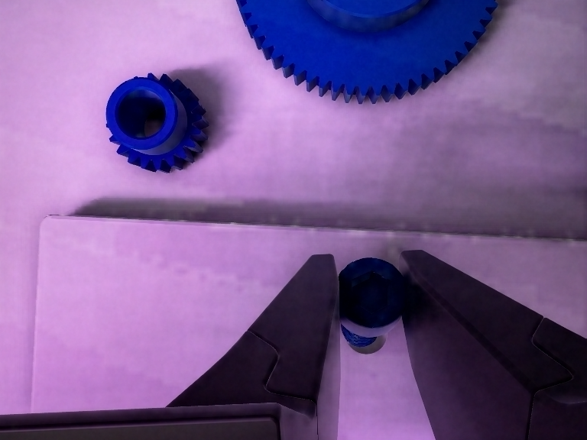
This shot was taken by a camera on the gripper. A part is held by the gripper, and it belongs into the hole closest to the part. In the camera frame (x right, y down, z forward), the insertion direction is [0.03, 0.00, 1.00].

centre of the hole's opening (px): (366, 333)
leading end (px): (360, 327)
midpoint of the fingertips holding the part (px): (361, 279)
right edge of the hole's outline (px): (386, 333)
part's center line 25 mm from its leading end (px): (368, 295)
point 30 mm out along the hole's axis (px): (381, 365)
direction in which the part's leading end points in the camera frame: [0.04, 0.39, 0.92]
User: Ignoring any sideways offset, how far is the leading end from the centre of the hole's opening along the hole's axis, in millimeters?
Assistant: Unclear from nearly end-on: probably 0 to 6 mm. A side view would settle it.
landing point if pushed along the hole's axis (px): (358, 325)
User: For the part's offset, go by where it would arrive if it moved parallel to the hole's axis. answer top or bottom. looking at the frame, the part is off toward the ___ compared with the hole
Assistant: top
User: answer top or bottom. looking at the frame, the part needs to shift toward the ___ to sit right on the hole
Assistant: bottom
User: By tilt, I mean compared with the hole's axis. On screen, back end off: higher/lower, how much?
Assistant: Higher, 23°
